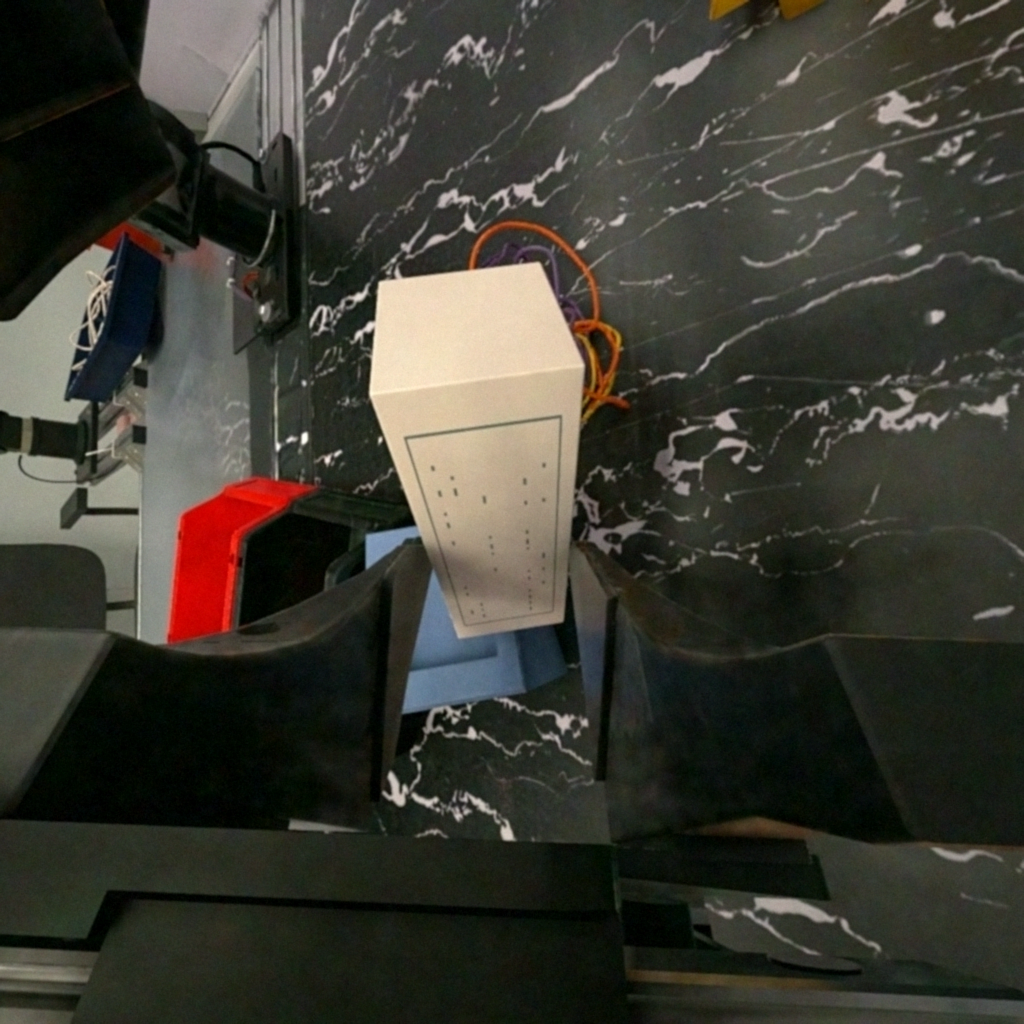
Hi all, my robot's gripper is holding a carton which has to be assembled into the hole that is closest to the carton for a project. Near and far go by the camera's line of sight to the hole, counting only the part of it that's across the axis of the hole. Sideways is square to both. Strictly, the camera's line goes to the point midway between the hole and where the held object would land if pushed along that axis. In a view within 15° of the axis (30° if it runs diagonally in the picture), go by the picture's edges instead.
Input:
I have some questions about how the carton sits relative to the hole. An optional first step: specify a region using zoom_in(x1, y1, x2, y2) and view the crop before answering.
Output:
zoom_in(230, 290, 820, 880)
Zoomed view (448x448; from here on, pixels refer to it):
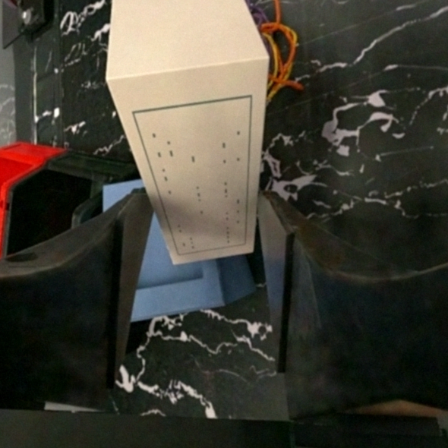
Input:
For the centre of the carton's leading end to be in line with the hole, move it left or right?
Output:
left
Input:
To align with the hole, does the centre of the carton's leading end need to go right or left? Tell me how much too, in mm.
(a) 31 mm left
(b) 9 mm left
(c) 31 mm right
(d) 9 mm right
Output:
a
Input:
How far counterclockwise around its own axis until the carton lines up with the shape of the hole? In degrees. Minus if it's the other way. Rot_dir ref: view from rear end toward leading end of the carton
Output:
0
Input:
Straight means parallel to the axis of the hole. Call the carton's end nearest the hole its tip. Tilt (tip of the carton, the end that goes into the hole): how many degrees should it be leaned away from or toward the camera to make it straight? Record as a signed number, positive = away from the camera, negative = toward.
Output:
9°
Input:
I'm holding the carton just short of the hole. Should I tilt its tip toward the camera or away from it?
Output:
Away from the camera.
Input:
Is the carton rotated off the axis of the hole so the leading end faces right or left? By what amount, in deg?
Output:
left, 7°
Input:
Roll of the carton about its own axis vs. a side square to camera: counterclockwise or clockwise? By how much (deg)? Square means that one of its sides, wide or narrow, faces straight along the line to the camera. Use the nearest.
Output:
counterclockwise, 1°
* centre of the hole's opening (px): (160, 241)
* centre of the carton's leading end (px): (207, 219)
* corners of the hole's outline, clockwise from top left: (122, 208), (192, 196), (203, 278), (125, 292)
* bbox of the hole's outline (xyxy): [122, 196, 203, 292]
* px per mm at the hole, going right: 1.6
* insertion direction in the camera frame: [0.08, 0.45, 0.89]
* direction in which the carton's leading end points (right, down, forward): [0.05, 0.62, 0.78]
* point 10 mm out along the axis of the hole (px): (156, 237)
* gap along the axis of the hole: 14 mm
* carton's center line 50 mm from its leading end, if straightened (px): (196, 184)
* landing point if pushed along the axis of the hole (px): (209, 226)
